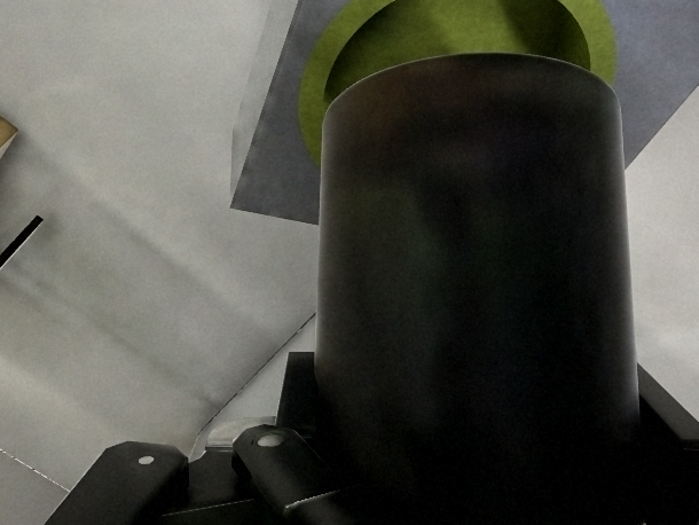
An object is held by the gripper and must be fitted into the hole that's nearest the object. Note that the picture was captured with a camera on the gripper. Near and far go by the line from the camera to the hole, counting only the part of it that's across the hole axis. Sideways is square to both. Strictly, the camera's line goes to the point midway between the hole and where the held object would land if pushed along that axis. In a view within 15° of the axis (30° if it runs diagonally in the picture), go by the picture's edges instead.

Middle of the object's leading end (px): (465, 117)
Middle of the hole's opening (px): (454, 104)

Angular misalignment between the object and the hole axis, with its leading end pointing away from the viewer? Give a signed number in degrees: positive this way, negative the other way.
-26

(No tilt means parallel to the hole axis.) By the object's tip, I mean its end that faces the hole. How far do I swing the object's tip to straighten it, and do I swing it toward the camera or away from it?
26°, away from the camera
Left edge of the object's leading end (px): (329, 130)
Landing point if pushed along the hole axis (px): (453, 76)
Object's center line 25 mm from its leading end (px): (467, 227)

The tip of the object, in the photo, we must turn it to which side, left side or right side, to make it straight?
left

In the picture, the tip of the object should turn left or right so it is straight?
left
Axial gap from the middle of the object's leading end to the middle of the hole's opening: 15 mm

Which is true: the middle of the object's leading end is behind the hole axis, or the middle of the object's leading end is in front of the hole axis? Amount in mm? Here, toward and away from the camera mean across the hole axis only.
In front, 8 mm

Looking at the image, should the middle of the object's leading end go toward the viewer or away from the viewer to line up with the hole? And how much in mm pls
Away, 8 mm
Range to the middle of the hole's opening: 18.1 cm
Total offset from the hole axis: 8 mm
